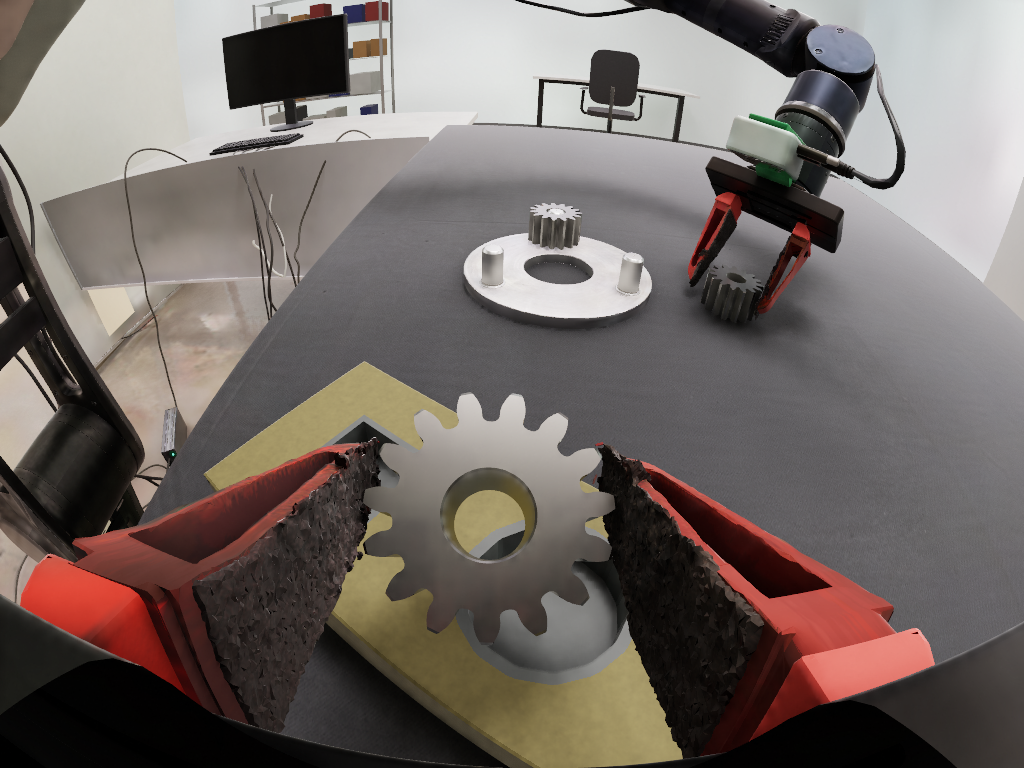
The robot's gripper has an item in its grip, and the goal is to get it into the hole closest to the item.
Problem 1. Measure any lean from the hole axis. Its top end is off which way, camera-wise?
Toward the camera.

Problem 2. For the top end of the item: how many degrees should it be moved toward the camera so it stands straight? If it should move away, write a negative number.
-29°

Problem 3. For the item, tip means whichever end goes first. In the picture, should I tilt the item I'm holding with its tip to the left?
No

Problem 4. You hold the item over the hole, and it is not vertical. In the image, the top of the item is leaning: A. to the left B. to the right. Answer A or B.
B

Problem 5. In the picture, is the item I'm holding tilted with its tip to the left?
Yes

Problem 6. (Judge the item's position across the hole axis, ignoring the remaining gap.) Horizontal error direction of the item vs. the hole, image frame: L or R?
L

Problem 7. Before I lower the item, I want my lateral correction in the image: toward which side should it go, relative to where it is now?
The right.

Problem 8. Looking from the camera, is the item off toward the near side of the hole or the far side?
Near side

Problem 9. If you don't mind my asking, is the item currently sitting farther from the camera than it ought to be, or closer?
closer
